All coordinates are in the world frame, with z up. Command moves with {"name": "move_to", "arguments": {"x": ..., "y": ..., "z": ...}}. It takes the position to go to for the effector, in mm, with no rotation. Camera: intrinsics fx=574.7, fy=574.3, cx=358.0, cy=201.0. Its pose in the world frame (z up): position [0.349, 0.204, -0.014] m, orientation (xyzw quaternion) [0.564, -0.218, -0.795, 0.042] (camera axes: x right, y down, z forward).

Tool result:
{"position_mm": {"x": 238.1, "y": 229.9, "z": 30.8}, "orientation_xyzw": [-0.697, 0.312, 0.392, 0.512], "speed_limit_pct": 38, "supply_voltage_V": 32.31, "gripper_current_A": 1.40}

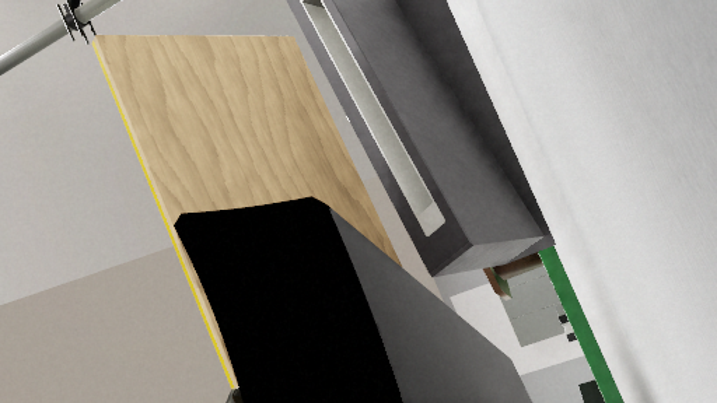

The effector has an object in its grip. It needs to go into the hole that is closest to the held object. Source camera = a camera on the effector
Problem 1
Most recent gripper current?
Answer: 1.40 A

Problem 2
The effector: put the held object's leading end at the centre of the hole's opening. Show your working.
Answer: Now at {"x": 238.1, "y": 229.9, "z": 30.8}
Move by {"x": -5.5, "y": 19.5, "z": -7.6}
x: 238.1 - 5.5 = 232.6
y: 229.9 + 19.5 = 249.4
z: 30.8 - 7.6 = 23.2
Final answer: {"name": "move_to", "arguments": {"x": 232.6, "y": 249.4, "z": 23.2}}

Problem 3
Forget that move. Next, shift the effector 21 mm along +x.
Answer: {"name": "move_to", "arguments": {"x": 259.1, "y": 229.9, "z": 30.8}}
